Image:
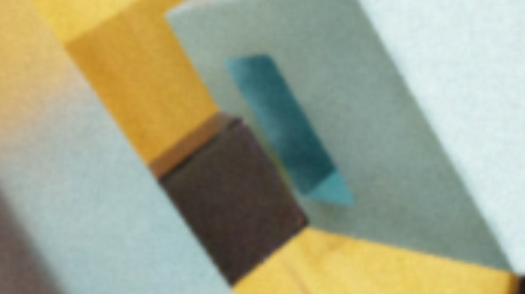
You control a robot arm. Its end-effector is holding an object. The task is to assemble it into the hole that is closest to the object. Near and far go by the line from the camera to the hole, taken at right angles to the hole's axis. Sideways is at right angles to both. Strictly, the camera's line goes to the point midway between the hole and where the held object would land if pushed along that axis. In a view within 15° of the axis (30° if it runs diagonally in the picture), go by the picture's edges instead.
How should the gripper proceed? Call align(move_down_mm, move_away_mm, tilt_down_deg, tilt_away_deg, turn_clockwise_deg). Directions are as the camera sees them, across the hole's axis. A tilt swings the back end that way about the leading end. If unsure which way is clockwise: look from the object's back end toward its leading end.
align(-2.0, -4.6, 0, -11, -1)

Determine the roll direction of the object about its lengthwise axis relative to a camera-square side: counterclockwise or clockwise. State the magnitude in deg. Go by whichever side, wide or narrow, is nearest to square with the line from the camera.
Clockwise, 19.7°

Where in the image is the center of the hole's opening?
(287, 129)

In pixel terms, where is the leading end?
(266, 164)

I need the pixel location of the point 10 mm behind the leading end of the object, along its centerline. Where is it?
(209, 207)

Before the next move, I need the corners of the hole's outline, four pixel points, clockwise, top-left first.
(221, 59), (269, 54), (358, 206), (302, 197)

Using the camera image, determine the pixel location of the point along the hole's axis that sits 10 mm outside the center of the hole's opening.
(232, 170)

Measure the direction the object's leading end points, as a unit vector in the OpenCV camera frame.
[0.81, -0.56, 0.18]

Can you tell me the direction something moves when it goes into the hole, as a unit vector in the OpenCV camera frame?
[0.80, -0.49, 0.35]

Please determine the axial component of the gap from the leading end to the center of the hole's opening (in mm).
4 mm

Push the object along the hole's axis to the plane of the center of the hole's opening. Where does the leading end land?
(285, 149)
